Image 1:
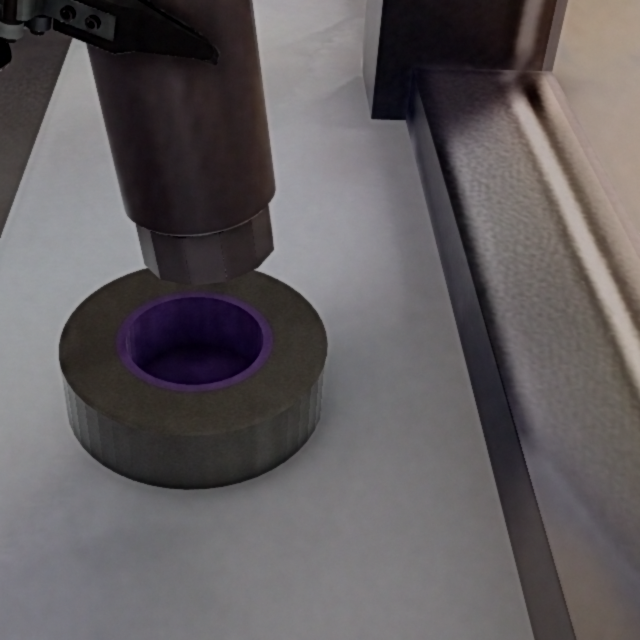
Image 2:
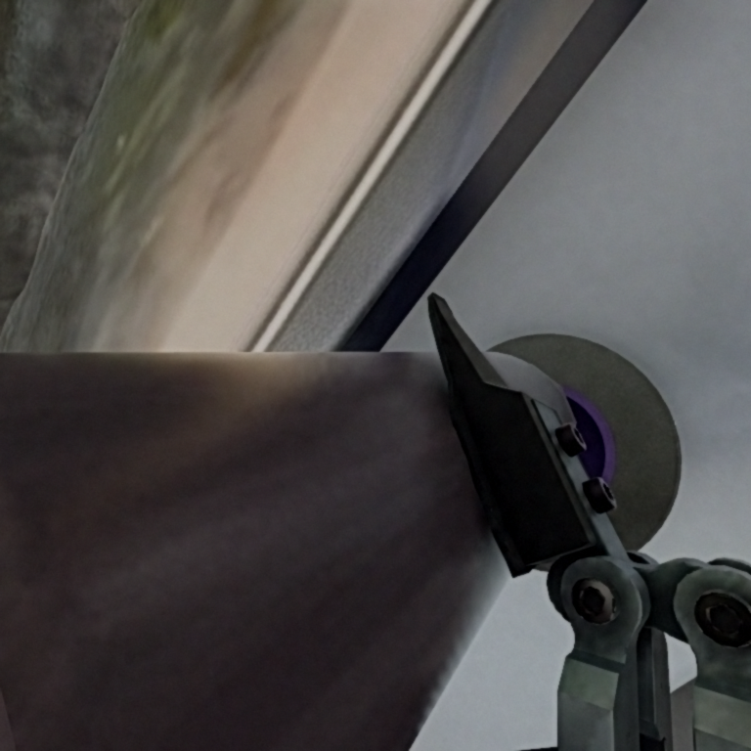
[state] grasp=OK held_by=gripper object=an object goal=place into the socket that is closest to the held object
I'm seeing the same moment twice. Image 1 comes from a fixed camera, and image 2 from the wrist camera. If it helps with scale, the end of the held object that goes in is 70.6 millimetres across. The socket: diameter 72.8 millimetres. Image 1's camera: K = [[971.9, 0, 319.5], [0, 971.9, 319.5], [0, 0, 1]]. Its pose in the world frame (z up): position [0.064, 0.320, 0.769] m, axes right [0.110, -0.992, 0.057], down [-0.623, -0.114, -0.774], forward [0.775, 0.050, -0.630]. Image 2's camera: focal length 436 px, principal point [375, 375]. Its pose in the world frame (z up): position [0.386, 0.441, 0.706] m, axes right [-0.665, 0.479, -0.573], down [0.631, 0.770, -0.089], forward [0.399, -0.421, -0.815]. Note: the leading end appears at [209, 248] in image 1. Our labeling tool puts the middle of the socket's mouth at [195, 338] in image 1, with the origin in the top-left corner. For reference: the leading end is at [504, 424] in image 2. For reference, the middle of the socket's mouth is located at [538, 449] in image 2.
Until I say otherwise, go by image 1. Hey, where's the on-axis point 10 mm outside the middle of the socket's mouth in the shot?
[194, 324]

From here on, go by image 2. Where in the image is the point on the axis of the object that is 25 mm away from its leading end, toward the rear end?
[488, 433]

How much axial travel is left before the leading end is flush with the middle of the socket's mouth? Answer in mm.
67.8 mm

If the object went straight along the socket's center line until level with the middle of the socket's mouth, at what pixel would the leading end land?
[541, 424]

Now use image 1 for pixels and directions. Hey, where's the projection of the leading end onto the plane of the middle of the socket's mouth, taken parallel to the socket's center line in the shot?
[211, 353]

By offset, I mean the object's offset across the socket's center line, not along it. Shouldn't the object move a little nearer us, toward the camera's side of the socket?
No

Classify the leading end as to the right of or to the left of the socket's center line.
right

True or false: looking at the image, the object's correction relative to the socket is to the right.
False

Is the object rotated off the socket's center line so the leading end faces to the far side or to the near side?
near side

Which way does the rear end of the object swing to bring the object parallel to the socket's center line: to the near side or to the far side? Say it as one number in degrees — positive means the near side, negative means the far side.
4

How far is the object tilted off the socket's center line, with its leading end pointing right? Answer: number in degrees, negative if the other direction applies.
8
